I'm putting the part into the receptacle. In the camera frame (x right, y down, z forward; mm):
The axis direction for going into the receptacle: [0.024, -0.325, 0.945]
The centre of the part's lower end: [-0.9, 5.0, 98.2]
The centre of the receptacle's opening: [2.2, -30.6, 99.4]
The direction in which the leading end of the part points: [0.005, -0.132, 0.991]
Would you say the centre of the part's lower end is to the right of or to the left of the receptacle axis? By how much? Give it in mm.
Left, 3 mm

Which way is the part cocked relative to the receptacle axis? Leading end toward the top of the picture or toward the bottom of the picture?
Down

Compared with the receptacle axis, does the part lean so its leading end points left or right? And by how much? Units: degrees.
Left, 1°

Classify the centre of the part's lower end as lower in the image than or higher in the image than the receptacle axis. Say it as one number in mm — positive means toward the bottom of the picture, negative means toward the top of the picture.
+33
